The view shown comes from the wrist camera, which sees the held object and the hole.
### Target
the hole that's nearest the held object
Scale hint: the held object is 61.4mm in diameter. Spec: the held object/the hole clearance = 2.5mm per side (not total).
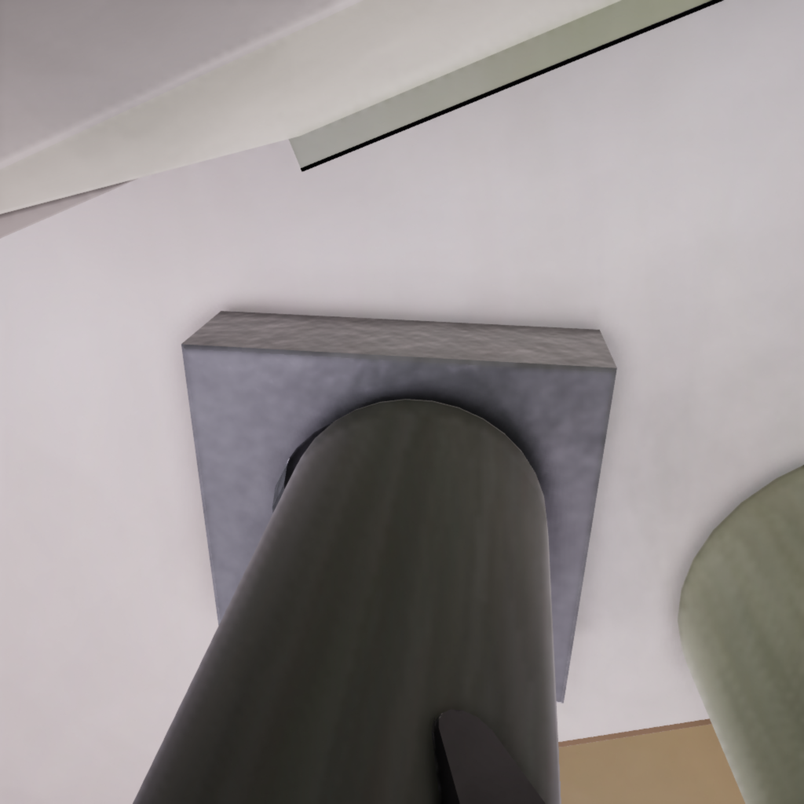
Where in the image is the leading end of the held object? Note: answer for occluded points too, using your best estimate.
(416, 512)
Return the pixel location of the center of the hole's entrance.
(401, 528)
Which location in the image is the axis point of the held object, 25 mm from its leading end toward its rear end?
(403, 577)
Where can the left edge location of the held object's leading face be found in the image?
(294, 487)
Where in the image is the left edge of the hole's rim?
(272, 503)
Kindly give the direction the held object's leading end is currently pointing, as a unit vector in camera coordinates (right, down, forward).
[0.13, -0.40, 0.91]
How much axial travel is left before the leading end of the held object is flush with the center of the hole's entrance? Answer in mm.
2.4 mm
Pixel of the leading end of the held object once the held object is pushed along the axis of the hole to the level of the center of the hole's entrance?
(417, 506)
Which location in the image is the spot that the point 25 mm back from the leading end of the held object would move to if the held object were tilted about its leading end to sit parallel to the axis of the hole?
(404, 579)
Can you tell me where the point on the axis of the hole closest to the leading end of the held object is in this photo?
(400, 534)
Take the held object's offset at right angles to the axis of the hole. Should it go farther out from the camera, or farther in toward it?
Farther out from the camera, 7.4 mm.
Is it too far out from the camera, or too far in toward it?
Too far in toward the camera, 7.4 mm.
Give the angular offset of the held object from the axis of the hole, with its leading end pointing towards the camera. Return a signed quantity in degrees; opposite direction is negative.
-1
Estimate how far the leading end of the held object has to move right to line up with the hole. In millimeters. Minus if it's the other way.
-2.8
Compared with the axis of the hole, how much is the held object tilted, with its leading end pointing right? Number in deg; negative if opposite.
1
